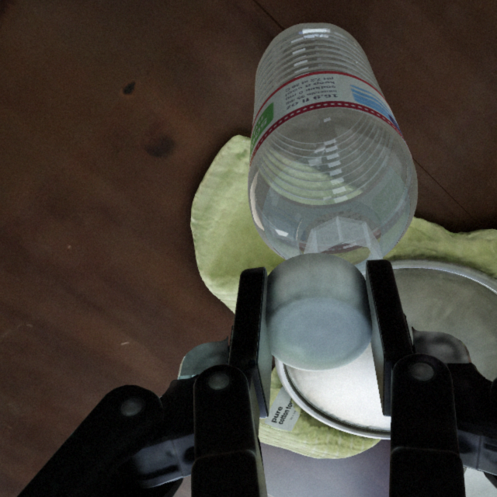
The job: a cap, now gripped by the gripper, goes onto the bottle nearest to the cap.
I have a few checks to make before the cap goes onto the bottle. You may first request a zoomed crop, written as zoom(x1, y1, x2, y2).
zoom(190, 130, 480, 420)
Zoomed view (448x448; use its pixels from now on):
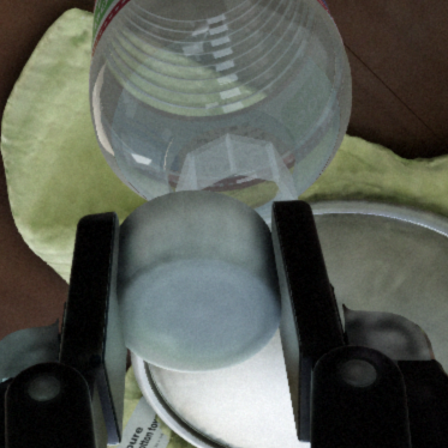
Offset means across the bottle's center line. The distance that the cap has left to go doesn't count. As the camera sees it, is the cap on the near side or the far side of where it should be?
the near side
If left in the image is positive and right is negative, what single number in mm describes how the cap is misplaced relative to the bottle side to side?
+10 mm
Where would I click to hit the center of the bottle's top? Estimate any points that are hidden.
(239, 217)
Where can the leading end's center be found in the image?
(192, 254)
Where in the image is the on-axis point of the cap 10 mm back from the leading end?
(194, 290)
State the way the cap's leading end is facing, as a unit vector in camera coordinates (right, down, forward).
[0.06, -0.58, 0.81]
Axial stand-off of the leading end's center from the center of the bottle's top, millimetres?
17 mm
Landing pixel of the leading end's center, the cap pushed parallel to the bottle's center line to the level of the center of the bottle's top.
(187, 199)
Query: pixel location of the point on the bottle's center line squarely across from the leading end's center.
(249, 272)
